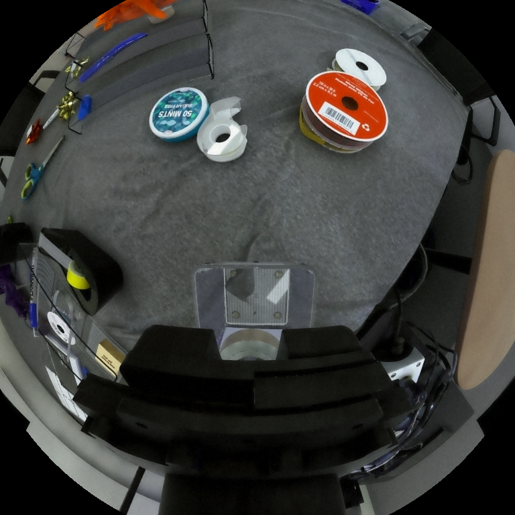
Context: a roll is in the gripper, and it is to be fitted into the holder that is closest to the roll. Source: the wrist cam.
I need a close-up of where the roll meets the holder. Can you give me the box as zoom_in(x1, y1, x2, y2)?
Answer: zoom_in(90, 200, 340, 450)
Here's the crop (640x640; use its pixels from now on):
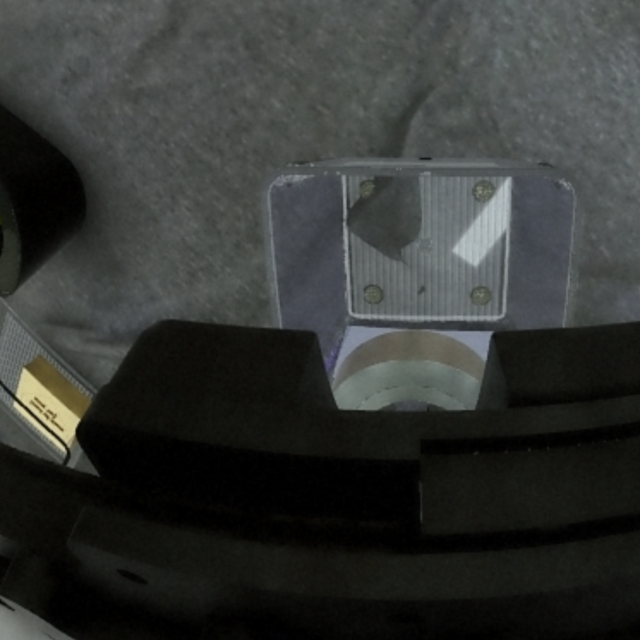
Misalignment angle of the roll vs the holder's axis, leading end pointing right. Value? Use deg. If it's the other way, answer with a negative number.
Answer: -1
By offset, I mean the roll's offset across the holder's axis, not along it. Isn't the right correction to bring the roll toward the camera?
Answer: Yes
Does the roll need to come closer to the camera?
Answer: Yes.
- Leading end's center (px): [414, 398]
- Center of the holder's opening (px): [420, 320]
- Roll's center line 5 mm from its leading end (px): [414, 407]
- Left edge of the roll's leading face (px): [333, 391]
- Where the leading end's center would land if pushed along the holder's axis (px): [415, 382]
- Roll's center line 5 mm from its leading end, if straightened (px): [413, 408]
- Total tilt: 1 deg
